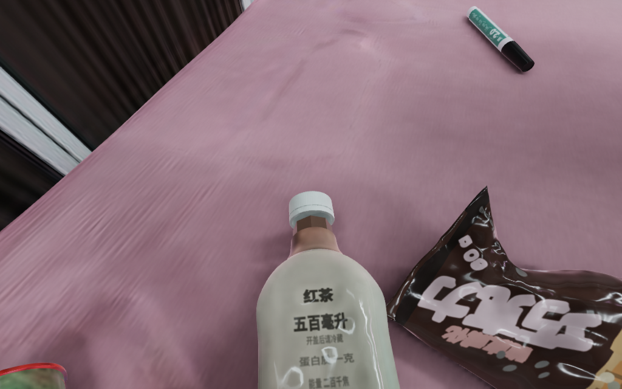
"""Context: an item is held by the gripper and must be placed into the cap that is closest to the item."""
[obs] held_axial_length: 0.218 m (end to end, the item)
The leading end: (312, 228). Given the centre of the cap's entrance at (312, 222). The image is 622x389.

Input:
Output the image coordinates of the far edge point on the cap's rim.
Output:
(312, 231)
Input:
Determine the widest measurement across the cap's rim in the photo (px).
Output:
39
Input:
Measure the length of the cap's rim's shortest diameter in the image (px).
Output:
19
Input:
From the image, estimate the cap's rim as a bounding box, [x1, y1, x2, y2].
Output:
[292, 211, 331, 231]
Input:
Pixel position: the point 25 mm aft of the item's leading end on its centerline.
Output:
(315, 261)
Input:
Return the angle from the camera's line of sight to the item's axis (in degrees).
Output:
48.9
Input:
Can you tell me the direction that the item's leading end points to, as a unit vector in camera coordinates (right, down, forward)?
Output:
[-0.07, -0.66, 0.75]
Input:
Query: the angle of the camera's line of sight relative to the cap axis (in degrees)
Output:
61.0
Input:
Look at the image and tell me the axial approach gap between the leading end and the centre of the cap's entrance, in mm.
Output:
7.1
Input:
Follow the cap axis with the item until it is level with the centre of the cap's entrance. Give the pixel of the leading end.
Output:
(311, 219)
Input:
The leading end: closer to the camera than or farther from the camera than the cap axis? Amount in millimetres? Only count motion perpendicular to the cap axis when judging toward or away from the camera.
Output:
3.7 mm closer
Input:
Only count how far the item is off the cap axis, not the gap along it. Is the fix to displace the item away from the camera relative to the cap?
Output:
Yes
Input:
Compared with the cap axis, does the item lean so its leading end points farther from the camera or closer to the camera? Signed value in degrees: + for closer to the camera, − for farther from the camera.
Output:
-13.6
